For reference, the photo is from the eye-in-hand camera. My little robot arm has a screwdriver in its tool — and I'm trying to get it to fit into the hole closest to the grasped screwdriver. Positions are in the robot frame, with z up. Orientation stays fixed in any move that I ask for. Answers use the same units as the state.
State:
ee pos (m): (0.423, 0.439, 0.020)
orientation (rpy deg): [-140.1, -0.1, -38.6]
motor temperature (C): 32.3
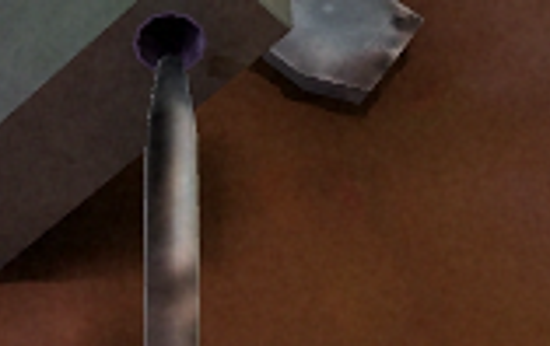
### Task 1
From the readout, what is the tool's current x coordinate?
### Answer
0.423
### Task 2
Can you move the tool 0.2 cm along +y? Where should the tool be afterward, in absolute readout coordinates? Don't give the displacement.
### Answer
(0.423, 0.441, 0.020)
